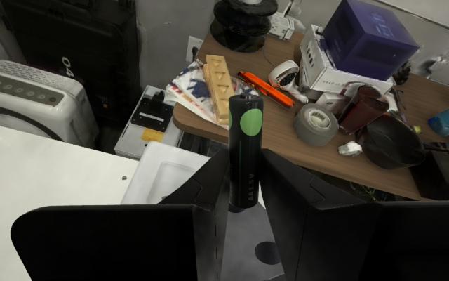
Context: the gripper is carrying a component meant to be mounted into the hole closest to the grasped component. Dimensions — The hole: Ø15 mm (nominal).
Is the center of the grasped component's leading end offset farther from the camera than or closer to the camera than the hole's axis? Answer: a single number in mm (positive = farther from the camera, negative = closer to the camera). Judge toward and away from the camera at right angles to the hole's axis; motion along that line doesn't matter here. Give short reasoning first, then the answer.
Leading end at x=243, y=200, hole at x=269, y=252
Gap along the axis ≈ 30.4 mm
Pushed straight in, it lands at x=242, y=248
Its miss has a component of 0.6 px farther from the camera
Scale that way ≈ 1.52 px/mm
Offset = 0.6 / 1.52 = 0.4 mm
Answer: 0.4

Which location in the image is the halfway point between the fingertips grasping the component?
x=241, y=159

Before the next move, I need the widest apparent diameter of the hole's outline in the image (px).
30 px

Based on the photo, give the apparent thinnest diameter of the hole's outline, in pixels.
23 px

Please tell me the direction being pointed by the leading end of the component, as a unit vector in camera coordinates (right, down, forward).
[0.01, 0.93, 0.37]

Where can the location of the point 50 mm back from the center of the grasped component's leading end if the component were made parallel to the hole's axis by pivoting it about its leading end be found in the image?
x=245, y=95
